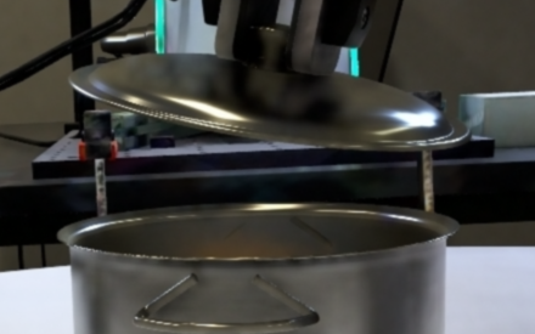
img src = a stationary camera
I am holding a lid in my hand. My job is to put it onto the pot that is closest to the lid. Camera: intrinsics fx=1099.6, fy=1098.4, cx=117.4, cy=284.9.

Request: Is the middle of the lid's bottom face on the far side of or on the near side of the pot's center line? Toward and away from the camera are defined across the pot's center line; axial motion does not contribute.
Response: Far side
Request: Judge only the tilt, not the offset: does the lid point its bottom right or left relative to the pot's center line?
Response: Left
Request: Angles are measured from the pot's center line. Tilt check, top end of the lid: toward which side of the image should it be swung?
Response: Left
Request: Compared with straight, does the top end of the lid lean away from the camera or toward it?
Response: toward
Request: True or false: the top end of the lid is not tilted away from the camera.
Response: True
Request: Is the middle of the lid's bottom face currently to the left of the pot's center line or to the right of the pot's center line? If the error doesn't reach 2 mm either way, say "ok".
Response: Right
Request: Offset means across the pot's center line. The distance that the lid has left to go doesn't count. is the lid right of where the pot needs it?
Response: yes
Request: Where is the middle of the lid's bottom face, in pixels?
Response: (266,102)
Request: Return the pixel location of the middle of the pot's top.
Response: (253,225)
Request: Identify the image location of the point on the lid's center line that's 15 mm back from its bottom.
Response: (276,40)
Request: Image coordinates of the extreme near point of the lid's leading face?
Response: (263,140)
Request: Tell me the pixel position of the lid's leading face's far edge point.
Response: (269,76)
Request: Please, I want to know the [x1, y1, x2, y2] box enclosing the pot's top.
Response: [55, 202, 458, 259]
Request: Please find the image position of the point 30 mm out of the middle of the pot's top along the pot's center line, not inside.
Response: (251,99)
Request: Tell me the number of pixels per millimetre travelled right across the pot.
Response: 4.2
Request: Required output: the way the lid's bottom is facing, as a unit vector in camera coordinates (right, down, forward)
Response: [-0.11, 0.94, 0.33]
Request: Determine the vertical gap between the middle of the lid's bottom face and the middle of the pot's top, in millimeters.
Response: 28.8 mm
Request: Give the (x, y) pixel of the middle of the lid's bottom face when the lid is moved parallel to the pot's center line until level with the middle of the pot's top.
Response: (268,220)
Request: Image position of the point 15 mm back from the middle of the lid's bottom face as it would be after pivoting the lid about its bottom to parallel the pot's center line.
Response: (265,39)
